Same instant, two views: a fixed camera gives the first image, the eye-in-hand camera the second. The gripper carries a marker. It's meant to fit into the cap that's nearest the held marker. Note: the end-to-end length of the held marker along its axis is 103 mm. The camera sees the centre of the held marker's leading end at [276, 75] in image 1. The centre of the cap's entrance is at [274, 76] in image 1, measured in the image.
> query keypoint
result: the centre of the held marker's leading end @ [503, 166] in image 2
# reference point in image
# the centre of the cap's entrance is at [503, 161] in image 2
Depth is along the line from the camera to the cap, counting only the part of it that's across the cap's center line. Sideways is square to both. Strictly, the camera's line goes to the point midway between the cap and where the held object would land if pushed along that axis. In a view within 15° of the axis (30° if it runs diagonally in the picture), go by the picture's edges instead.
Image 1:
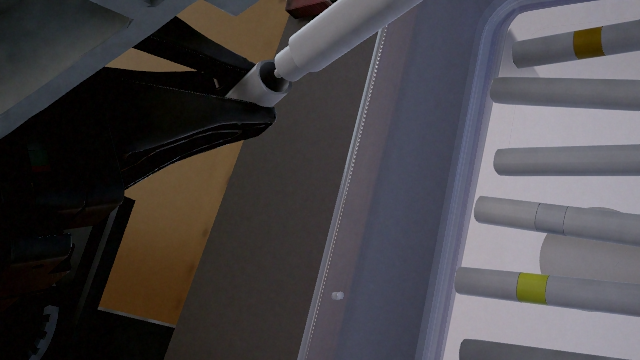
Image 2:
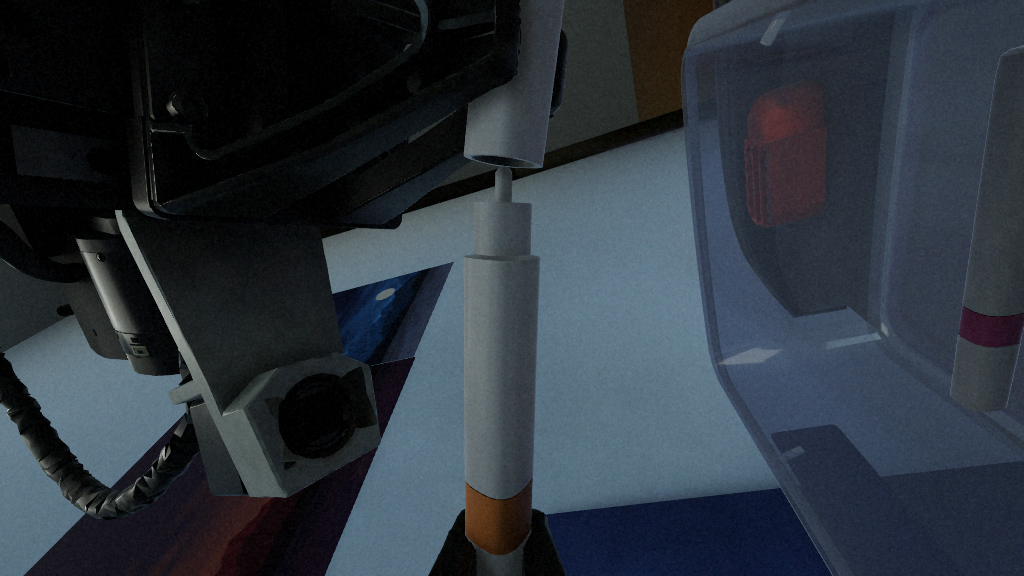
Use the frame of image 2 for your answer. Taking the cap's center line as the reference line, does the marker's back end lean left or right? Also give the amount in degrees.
right, 5.9 degrees
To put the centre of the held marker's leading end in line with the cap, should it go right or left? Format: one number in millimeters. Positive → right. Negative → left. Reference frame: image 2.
0
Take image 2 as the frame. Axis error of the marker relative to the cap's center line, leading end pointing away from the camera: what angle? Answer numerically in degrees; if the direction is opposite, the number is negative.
0.8
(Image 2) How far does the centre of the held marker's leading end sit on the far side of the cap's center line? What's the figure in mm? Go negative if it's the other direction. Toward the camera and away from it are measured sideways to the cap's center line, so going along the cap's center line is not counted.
0
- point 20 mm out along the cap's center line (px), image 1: [307, 46]
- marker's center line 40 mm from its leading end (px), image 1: [359, 14]
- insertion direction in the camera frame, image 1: [-0.55, 0.35, 0.76]
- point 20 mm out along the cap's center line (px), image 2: [490, 274]
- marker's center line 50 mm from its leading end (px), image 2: [500, 428]
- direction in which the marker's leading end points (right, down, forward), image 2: [0.02, -0.98, -0.19]
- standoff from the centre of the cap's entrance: 1 mm
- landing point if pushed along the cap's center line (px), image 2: [504, 161]
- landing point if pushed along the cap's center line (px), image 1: [274, 76]
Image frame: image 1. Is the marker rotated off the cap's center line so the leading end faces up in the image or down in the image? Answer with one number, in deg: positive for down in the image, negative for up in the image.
-5.1
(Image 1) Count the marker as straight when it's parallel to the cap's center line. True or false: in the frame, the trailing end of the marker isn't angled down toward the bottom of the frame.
False
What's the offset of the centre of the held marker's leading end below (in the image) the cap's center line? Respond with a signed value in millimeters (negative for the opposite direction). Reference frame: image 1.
0
